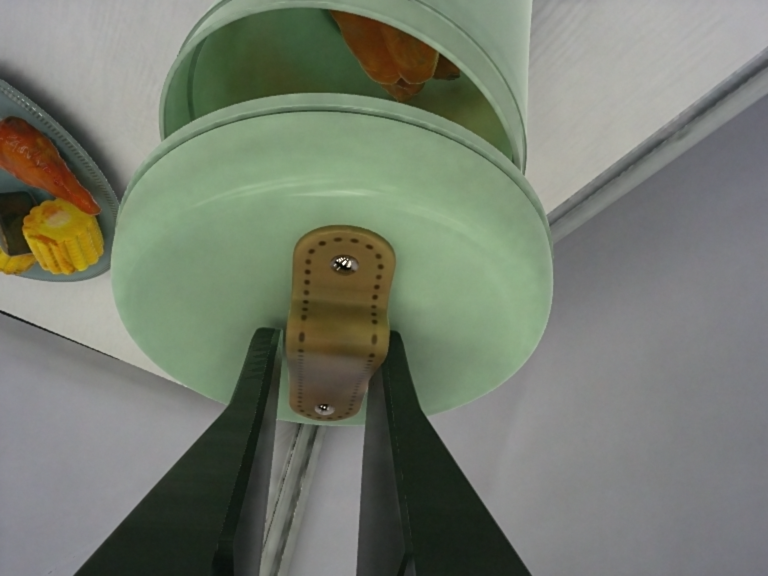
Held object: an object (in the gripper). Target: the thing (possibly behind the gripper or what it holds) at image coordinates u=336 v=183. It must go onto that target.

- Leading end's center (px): [338, 273]
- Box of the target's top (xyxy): [157, 2, 521, 296]
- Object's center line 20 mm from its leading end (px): [334, 335]
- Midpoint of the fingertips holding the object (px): [330, 378]
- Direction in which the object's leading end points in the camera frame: [0.01, -0.79, 0.61]
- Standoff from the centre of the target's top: 25 mm
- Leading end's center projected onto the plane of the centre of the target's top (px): [358, 208]

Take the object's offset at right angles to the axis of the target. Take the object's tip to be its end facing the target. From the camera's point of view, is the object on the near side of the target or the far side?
The far side.

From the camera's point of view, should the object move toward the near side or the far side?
Toward the near side.

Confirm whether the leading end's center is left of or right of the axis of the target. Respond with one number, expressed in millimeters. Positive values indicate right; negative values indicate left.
8
